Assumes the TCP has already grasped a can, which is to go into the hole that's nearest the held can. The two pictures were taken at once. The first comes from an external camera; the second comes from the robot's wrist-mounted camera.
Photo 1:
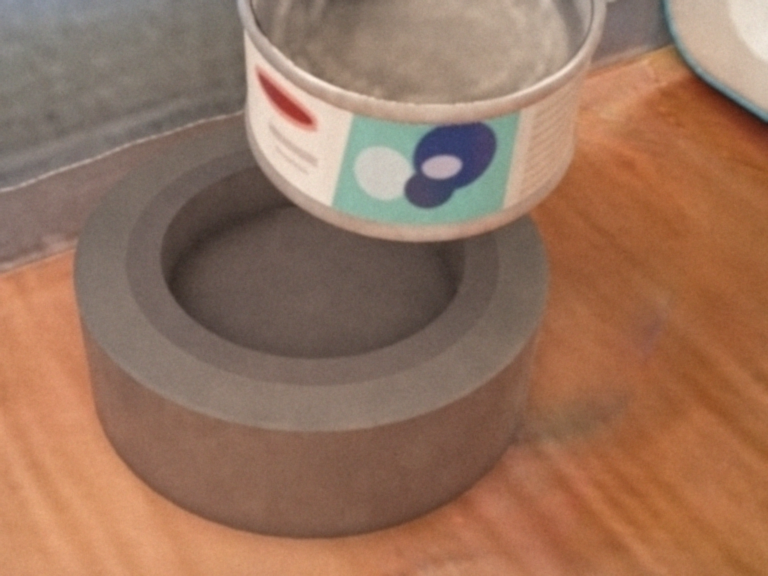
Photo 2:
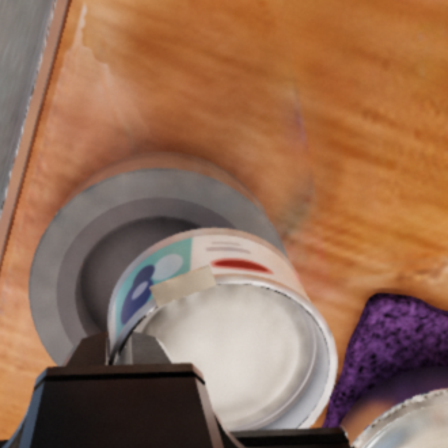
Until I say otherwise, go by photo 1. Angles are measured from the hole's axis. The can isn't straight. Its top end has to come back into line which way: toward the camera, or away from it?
away
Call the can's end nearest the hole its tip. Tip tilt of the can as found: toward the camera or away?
As found, the tip is tilted 9° away from the camera.
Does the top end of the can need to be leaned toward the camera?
No
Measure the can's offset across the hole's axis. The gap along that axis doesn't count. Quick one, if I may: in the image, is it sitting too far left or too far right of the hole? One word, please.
right
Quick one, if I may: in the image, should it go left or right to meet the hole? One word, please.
left
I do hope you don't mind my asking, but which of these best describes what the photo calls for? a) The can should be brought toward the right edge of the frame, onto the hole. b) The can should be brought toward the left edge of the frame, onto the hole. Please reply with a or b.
b
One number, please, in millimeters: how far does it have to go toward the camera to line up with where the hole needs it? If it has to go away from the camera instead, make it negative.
-2.4 mm
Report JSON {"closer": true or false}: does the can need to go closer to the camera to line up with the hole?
{"closer": false}
